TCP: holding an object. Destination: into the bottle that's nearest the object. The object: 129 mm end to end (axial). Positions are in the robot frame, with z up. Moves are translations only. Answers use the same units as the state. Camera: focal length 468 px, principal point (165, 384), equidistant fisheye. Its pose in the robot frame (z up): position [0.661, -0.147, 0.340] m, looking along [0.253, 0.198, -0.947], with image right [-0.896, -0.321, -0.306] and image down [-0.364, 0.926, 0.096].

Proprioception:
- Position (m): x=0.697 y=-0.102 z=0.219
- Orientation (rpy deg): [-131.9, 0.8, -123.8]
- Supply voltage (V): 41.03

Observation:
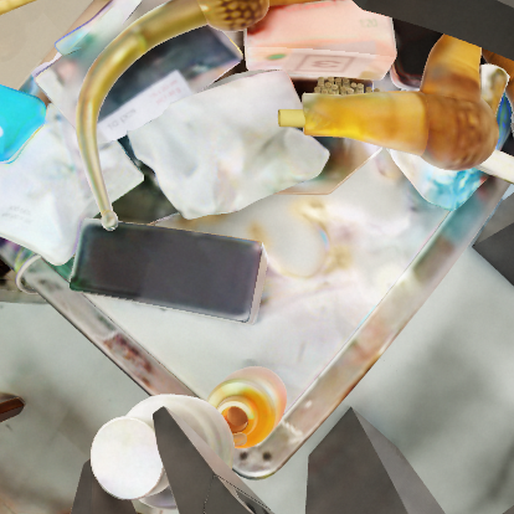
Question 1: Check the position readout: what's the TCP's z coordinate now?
0.219 m

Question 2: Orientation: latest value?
[-131.9, 0.8, -123.8]
